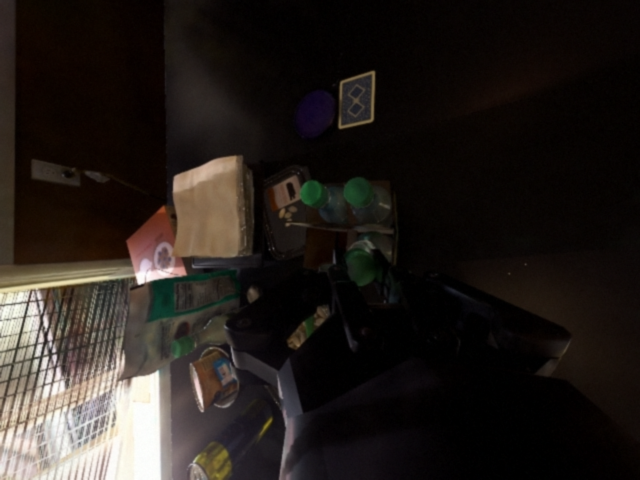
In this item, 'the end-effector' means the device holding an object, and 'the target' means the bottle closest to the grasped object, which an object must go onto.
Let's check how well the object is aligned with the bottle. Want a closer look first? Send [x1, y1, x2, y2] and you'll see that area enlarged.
[310, 230, 410, 330]
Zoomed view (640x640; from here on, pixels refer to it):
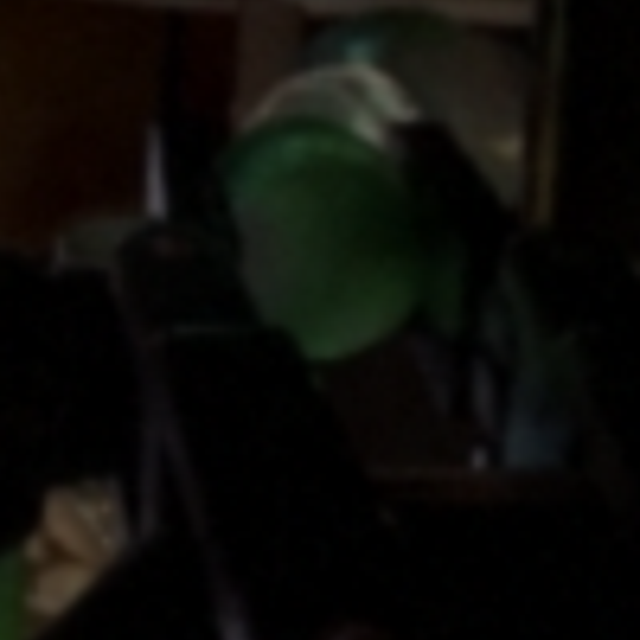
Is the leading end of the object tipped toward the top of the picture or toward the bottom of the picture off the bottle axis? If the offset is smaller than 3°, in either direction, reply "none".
Up
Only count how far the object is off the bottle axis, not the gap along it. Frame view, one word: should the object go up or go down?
up
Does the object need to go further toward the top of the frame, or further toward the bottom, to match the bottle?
Further toward the top
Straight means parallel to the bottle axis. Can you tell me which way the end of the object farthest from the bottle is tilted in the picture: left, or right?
Right
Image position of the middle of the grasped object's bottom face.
(296,205)
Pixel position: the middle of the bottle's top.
(309,149)
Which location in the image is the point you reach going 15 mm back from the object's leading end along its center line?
(317,250)
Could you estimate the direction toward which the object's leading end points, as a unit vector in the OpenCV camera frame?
[0.01, -0.25, 0.97]
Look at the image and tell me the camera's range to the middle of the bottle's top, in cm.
18.6 cm
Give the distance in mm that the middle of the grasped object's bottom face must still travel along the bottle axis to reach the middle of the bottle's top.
Can't tell exactly when looking along the axis: probably 12 to 31 mm. A look from the side would help.
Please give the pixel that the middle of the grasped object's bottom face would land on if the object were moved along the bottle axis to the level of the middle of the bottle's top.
(326,196)
